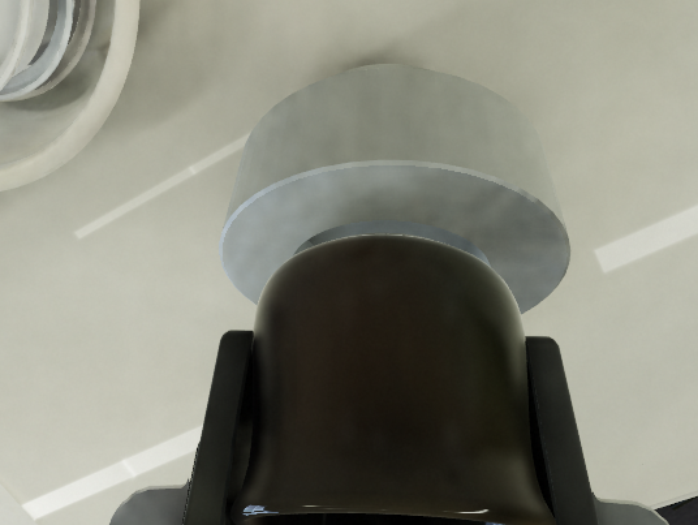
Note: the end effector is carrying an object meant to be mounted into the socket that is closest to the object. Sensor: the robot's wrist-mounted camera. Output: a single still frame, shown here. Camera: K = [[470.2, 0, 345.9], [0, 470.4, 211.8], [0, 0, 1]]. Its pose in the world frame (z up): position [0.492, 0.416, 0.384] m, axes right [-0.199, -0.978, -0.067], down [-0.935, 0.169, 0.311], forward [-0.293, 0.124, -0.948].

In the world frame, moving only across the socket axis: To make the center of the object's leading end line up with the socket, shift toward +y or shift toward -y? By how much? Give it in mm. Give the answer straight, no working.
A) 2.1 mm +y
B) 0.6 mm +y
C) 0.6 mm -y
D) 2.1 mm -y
A
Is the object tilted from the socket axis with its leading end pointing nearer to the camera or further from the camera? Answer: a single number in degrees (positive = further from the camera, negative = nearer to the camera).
1
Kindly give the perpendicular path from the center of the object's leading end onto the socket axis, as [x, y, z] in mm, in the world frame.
[-18.7, 2.1, -13.0]
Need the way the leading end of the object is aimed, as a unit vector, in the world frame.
[0.55, -0.10, -0.83]
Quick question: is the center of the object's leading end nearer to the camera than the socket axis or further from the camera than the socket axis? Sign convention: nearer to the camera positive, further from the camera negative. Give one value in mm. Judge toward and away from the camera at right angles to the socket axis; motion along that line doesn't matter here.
22.8
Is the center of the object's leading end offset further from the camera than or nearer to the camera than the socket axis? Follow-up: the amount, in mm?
nearer, 22.8 mm
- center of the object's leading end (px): (384, 282)
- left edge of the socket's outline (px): (290, 276)
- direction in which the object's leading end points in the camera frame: [0.04, -0.79, 0.62]
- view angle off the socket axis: 61°
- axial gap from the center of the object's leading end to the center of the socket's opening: 13.9 mm
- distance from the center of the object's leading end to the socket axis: 22.9 mm
